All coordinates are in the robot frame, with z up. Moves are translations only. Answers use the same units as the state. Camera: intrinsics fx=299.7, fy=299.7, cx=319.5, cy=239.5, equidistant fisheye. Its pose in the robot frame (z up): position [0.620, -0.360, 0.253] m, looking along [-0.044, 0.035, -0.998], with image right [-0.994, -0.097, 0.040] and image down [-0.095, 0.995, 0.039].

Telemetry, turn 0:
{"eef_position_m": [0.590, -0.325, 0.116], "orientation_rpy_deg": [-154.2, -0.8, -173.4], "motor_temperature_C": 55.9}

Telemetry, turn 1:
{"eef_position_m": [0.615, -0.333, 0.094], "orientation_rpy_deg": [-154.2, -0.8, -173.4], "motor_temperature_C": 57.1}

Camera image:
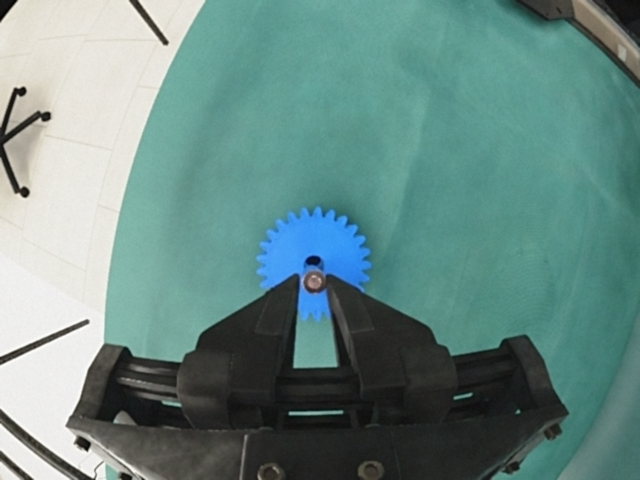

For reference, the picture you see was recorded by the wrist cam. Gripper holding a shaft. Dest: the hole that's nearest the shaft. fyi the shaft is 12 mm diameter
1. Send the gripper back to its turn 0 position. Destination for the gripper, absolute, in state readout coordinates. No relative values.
[0.590, -0.325, 0.116]
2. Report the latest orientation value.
[-154.2, -0.8, -173.4]
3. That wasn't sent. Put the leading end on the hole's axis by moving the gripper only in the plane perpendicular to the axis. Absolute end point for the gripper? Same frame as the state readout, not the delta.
[0.613, -0.337, 0.094]
